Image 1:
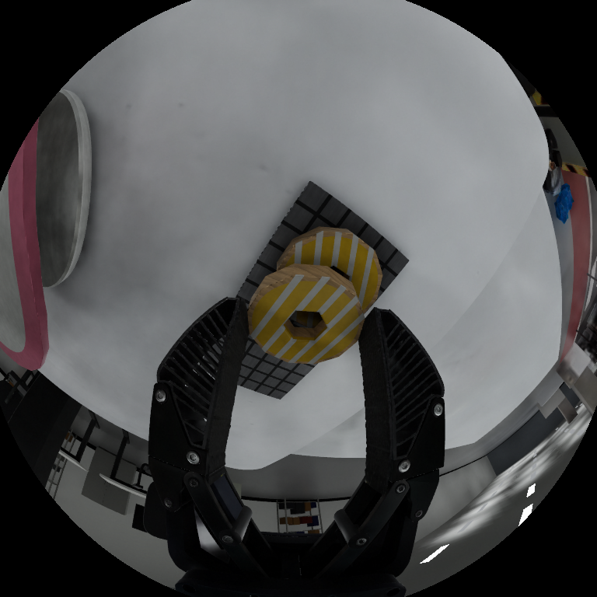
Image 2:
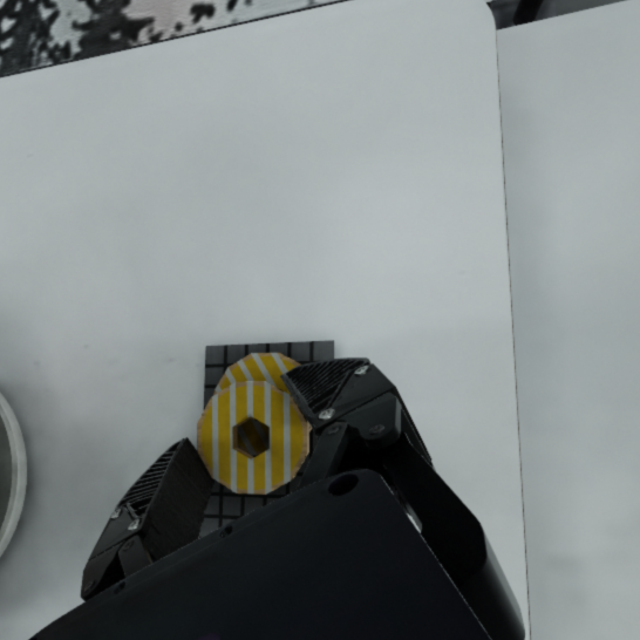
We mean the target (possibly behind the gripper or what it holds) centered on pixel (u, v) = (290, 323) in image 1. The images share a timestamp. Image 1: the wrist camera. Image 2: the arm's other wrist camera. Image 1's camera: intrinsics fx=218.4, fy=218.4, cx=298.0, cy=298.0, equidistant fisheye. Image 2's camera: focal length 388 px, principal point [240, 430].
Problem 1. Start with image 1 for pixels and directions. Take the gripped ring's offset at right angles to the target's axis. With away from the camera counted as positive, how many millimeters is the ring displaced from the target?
-16 mm
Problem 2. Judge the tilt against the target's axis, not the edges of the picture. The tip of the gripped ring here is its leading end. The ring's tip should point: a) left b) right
a
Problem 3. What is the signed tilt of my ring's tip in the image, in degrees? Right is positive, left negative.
7°
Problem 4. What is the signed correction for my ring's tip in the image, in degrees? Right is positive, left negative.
-7°
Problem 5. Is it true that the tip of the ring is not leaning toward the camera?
No
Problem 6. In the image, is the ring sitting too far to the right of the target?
Yes
